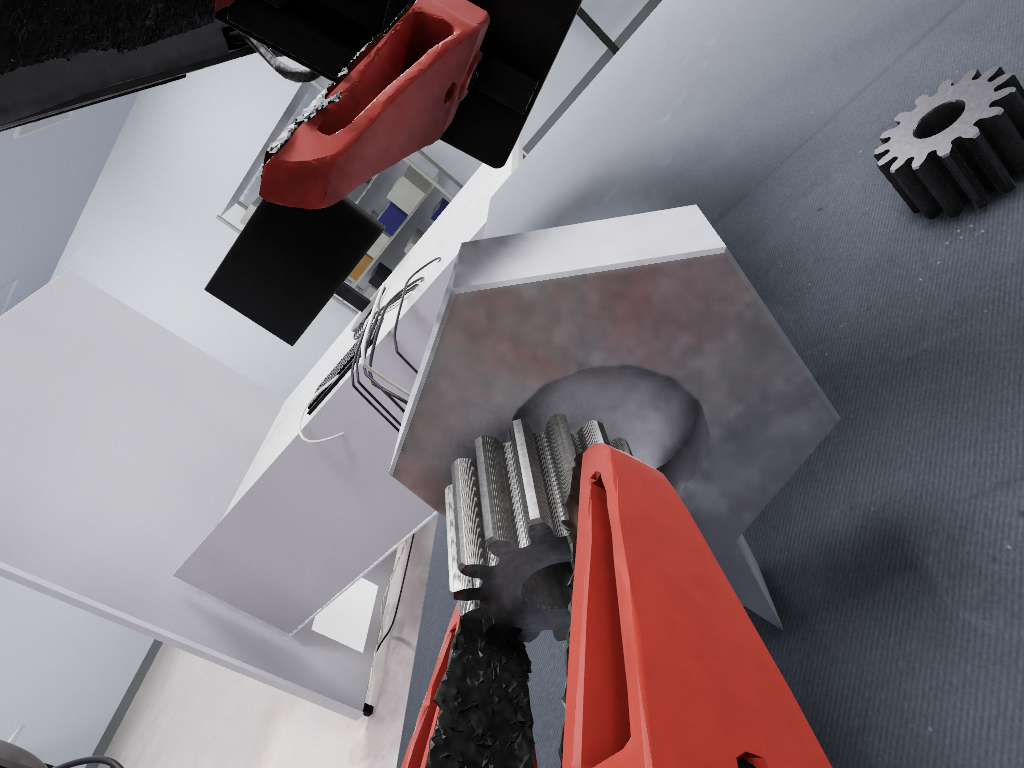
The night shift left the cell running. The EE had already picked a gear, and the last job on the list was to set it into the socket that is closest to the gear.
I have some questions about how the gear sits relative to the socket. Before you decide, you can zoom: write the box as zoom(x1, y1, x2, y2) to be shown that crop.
zoom(330, 110, 910, 690)
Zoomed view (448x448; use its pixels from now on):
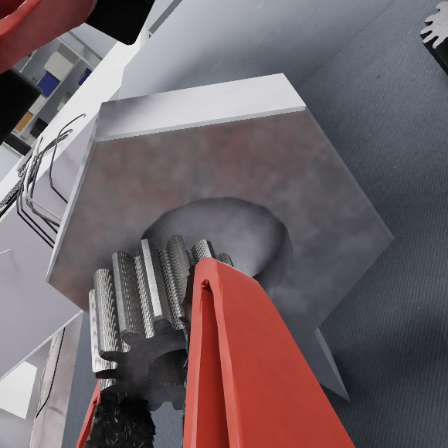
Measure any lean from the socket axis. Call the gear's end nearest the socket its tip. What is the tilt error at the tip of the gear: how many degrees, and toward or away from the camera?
6° toward the camera
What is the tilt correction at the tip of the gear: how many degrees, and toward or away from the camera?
6° away from the camera
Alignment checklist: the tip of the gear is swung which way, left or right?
left
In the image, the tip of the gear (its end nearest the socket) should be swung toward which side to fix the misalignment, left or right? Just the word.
right
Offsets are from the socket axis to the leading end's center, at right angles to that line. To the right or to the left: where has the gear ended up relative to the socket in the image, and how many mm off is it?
To the left, 14.9 mm
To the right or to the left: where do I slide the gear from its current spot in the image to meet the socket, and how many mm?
To the right, 14.9 mm
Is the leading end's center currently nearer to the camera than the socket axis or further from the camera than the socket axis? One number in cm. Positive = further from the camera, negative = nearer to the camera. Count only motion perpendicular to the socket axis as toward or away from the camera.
0.47
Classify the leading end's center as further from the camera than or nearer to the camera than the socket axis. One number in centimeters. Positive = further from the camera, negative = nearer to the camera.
0.47
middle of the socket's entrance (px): [213, 261]
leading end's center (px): [163, 288]
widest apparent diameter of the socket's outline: 158 px
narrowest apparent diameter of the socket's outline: 118 px
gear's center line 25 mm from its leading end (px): [179, 366]
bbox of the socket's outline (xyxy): [135, 196, 292, 315]
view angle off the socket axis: 41°
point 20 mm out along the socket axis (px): [222, 314]
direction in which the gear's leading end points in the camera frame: [-0.12, -0.63, 0.77]
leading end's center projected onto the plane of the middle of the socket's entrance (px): [162, 278]
